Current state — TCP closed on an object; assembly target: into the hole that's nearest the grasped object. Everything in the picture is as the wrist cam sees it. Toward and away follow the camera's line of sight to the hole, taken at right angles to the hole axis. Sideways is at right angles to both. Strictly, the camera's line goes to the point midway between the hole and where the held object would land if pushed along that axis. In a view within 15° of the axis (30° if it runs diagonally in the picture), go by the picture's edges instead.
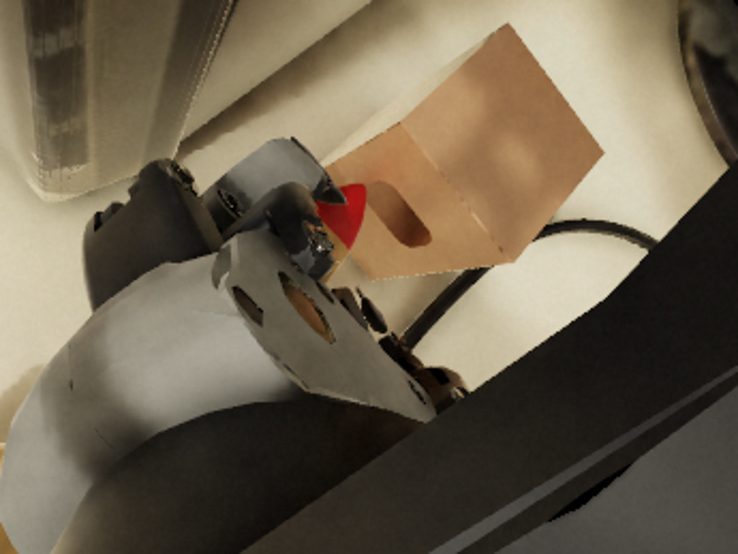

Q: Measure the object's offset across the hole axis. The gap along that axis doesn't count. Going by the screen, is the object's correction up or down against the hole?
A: The correction is down on the screen.

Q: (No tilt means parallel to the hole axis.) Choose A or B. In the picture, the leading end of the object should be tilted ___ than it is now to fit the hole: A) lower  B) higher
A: A

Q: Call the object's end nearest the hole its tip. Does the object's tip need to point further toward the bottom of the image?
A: Yes
